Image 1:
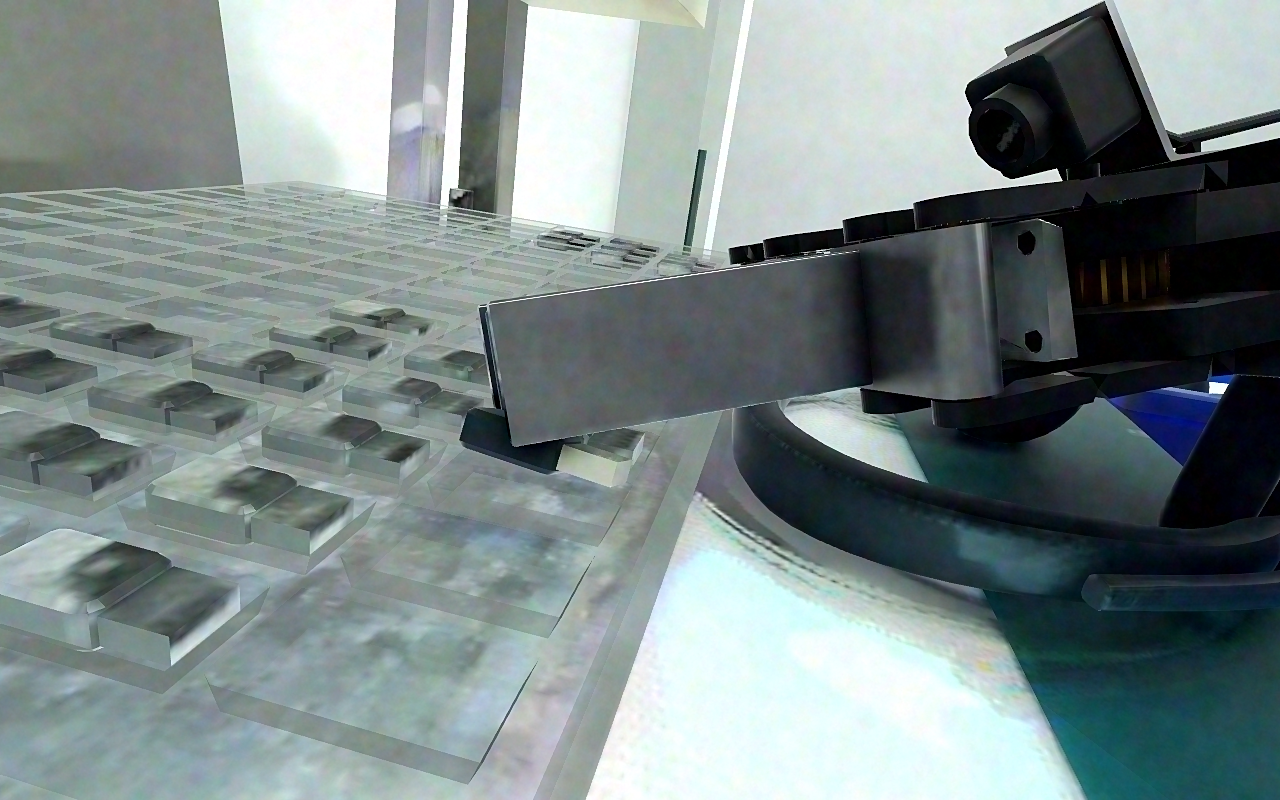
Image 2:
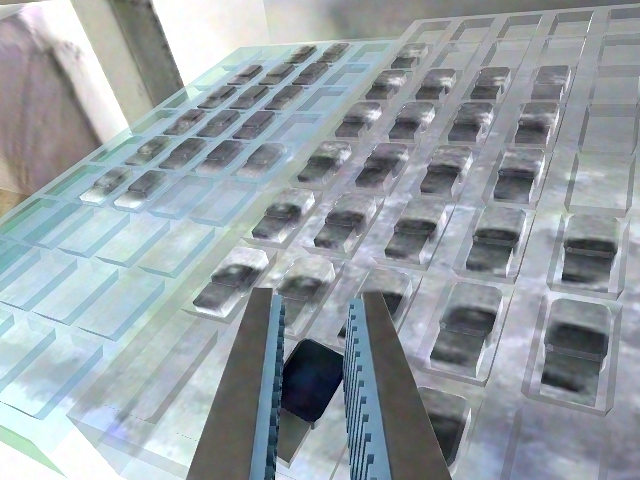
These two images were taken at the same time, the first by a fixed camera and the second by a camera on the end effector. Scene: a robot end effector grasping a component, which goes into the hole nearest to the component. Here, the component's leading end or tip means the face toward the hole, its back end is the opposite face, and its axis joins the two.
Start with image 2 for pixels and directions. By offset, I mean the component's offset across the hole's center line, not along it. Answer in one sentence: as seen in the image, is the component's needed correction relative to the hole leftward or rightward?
Its needed correction is rightward.
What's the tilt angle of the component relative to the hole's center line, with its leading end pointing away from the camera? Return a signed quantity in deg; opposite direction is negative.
17
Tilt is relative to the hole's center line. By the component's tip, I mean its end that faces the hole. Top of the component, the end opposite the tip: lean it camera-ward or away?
Away
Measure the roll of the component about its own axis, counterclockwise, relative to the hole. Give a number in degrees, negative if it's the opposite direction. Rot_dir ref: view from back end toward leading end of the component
-4
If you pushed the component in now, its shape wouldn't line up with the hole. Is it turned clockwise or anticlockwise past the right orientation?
It's turned clockwise past it.
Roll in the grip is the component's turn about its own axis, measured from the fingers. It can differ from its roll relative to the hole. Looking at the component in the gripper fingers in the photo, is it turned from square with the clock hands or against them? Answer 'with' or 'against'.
with
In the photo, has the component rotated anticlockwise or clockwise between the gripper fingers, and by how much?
It has rotated 29° clockwise between the fingers.
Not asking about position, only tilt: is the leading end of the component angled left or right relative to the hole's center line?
Left
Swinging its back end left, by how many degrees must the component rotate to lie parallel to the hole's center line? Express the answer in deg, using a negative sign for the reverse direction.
9
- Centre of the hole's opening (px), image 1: (533, 483)
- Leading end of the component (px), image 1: (541, 467)
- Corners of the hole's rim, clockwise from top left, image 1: (423, 484), (469, 445), (634, 482), (609, 528)
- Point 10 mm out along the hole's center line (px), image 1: (538, 434)
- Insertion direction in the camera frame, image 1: [-0.14, 0.93, 0.33]
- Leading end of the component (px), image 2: (298, 404)
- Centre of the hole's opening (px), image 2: (319, 413)
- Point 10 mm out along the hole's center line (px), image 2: (310, 390)
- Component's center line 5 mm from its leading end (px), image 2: (298, 396)
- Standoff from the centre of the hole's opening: 5.3 mm
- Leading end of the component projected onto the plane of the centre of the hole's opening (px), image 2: (303, 417)
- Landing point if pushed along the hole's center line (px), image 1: (538, 493)
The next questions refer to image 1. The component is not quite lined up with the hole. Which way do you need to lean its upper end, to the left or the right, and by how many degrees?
To the left, 10°
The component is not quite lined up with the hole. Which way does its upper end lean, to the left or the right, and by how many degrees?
To the right, 10°
